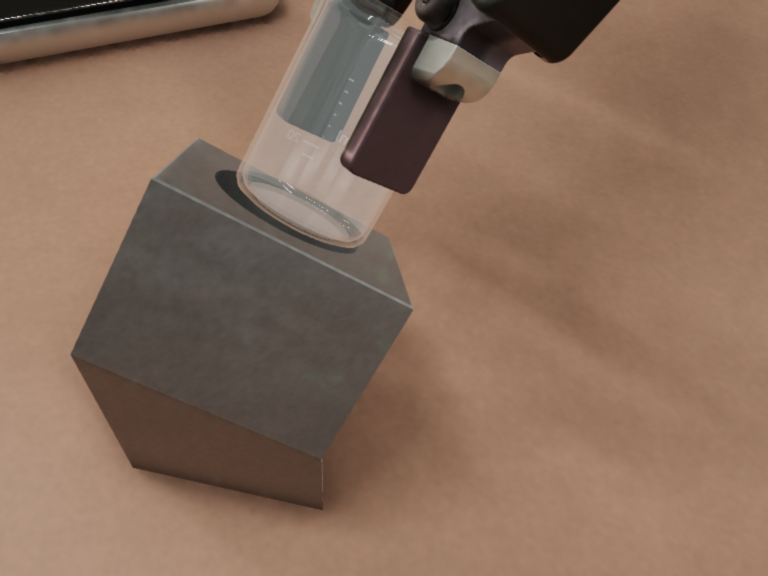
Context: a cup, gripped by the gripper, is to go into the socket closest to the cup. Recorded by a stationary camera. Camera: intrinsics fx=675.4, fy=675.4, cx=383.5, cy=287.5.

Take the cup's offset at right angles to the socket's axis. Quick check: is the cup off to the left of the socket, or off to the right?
It's off to the right.
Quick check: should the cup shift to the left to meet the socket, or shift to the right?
It should shift to the left.
